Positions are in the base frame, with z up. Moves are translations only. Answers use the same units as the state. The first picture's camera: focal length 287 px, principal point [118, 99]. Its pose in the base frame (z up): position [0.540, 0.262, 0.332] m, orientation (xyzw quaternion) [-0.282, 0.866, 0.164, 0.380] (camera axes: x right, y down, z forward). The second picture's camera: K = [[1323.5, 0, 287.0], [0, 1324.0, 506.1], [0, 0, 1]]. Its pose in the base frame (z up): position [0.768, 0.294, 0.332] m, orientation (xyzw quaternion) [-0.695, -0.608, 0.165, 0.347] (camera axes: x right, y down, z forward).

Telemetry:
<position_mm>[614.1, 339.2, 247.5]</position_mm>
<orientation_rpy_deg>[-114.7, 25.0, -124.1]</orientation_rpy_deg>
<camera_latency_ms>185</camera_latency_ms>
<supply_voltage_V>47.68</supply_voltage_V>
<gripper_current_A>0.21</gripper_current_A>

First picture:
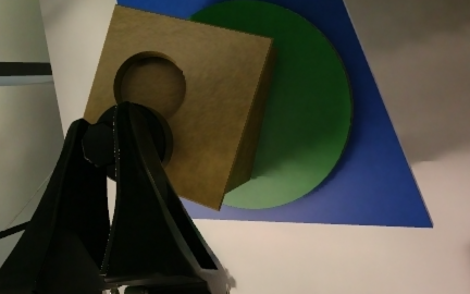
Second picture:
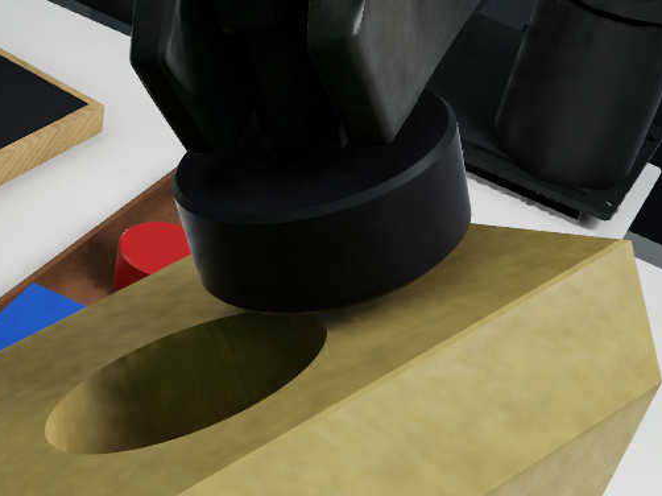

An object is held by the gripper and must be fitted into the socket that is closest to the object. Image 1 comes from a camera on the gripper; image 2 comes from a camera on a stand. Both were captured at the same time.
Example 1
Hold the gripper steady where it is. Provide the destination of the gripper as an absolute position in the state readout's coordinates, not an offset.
[614.1, 339.2, 247.5]
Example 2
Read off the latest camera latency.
185 ms
